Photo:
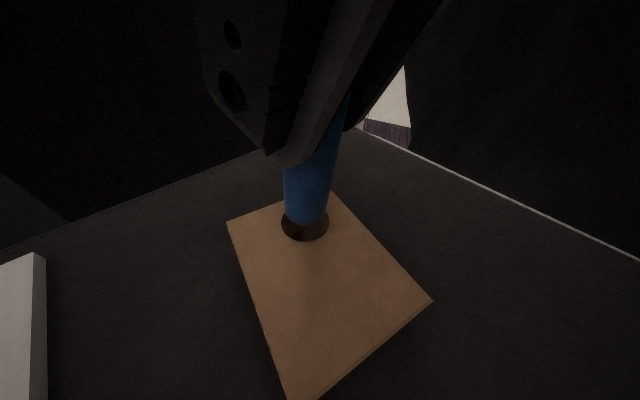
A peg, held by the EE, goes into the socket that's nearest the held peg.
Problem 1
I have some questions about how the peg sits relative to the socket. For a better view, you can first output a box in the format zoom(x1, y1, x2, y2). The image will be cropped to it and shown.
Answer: zoom(200, 130, 360, 290)
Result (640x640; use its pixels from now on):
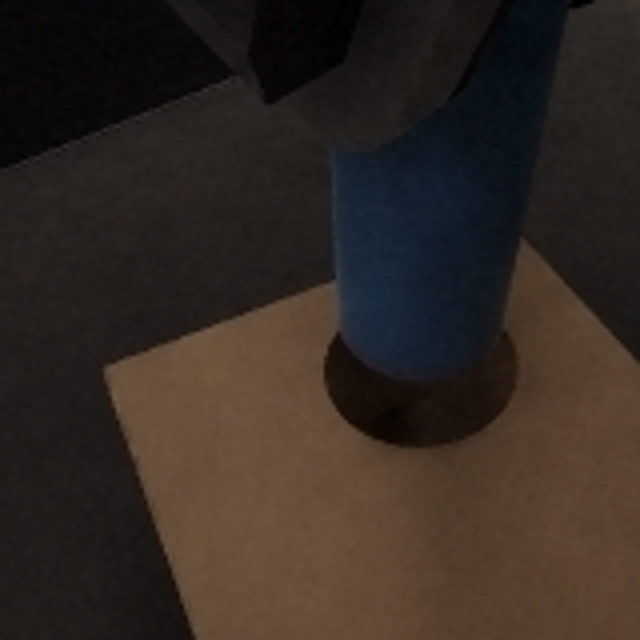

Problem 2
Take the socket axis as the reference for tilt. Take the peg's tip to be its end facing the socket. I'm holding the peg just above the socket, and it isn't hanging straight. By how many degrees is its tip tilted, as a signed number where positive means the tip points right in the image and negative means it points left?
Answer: -4°

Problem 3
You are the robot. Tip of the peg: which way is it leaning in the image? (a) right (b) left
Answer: b
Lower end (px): [420, 316]
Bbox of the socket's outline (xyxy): [324, 293, 518, 447]
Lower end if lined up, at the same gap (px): [421, 315]
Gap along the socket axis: 7.6 mm
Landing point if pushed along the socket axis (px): [422, 365]
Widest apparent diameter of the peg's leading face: 165 px
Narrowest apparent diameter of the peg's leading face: 128 px

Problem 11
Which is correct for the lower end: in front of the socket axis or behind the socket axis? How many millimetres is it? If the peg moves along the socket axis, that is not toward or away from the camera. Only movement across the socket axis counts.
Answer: In front, 0.2 mm

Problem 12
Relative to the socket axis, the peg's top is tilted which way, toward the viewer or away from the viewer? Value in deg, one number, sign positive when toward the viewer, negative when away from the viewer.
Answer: 3

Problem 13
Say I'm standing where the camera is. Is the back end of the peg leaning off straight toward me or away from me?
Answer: Toward
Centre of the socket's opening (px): [422, 363]
